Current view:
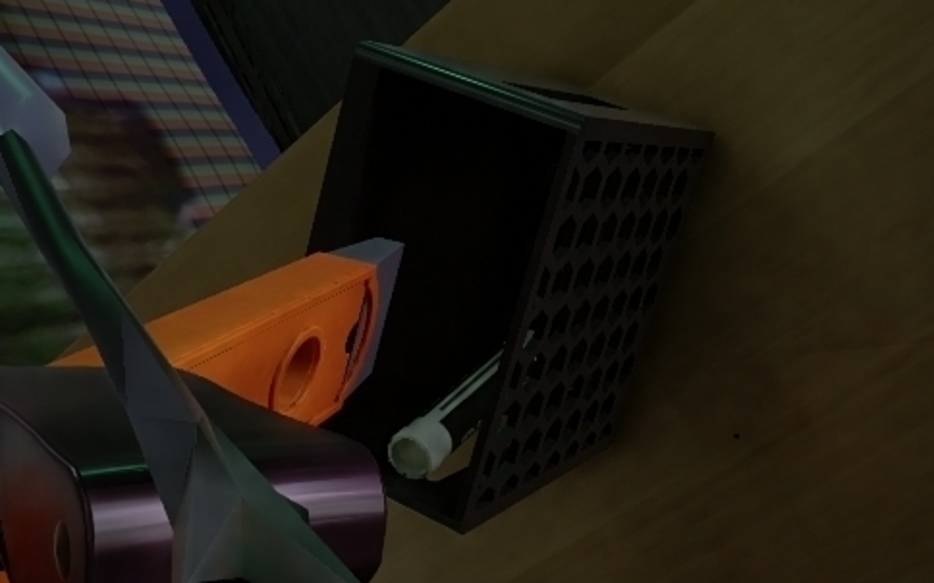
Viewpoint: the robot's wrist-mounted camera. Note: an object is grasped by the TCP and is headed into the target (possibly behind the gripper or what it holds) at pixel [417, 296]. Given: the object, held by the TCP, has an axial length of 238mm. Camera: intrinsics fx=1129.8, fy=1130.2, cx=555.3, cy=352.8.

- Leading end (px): (374, 305)
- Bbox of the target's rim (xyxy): [288, 65, 568, 519]
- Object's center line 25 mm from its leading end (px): (339, 327)
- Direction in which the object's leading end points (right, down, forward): [0.24, -0.27, 0.93]
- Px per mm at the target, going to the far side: 2.8
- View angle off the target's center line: 31°
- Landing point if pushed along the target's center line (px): (410, 299)
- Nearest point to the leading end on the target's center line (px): (381, 303)
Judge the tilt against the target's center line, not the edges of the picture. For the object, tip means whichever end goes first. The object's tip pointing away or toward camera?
away
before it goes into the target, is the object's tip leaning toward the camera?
no
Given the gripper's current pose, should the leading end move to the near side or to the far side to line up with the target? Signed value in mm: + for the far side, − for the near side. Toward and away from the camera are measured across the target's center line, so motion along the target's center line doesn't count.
-3
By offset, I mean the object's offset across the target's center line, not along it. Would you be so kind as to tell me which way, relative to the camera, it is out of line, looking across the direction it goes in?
Away from the camera
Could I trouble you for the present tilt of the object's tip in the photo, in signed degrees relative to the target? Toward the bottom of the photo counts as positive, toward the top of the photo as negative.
-9°
